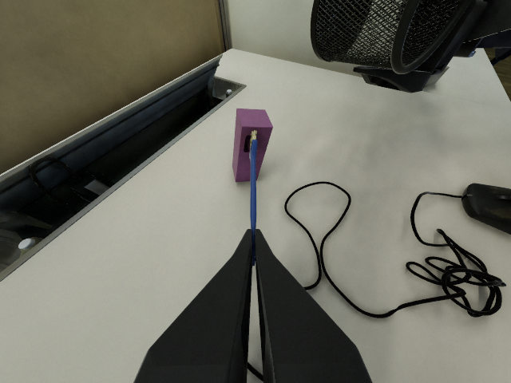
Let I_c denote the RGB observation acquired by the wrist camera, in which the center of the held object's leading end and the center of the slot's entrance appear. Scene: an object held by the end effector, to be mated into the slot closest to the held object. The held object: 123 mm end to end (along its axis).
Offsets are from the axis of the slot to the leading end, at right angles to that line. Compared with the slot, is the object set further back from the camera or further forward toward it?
Further forward
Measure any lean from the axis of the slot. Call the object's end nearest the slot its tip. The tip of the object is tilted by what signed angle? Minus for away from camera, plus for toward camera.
-3°
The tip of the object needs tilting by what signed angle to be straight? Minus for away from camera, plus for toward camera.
+3°
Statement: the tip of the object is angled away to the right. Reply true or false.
true
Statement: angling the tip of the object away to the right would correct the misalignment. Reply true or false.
false
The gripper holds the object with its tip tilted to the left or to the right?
The tip is tilted to the right.
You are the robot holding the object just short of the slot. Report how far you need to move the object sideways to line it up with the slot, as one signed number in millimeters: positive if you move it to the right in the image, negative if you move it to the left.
-8 mm
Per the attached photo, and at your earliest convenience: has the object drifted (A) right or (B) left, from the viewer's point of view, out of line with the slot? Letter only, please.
A
